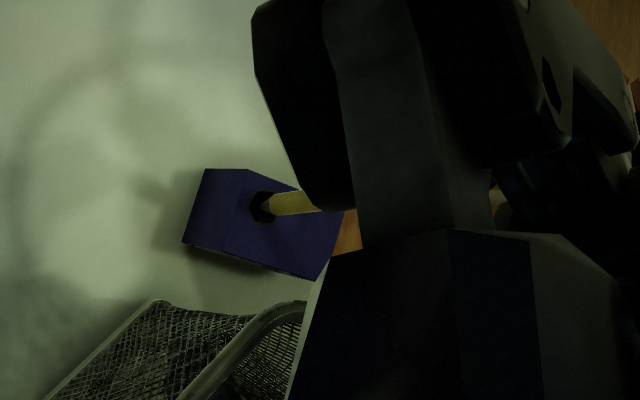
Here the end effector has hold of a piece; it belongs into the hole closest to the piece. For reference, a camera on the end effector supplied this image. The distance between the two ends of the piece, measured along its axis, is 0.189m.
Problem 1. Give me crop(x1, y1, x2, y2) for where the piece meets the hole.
crop(200, 160, 300, 260)
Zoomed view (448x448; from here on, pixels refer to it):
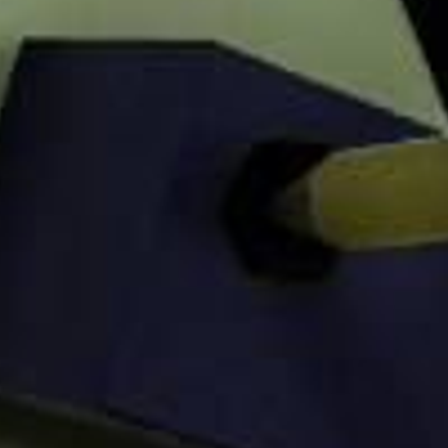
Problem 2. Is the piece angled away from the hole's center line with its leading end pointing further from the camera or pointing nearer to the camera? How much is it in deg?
7 deg nearer
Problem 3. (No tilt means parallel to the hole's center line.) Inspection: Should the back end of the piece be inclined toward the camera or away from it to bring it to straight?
The back end should be inclined 7° toward the camera.
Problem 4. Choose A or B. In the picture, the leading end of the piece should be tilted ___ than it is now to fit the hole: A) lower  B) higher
B
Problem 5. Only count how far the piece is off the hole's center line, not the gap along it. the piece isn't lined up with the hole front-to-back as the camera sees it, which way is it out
forward, toward the camera
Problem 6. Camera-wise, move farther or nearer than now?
Farther
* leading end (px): (264, 212)
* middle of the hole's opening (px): (290, 213)
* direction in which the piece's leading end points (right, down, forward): [-0.65, 0.08, 0.75]
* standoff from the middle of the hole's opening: 1 mm
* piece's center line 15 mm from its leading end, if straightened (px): (356, 221)
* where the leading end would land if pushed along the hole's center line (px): (259, 211)
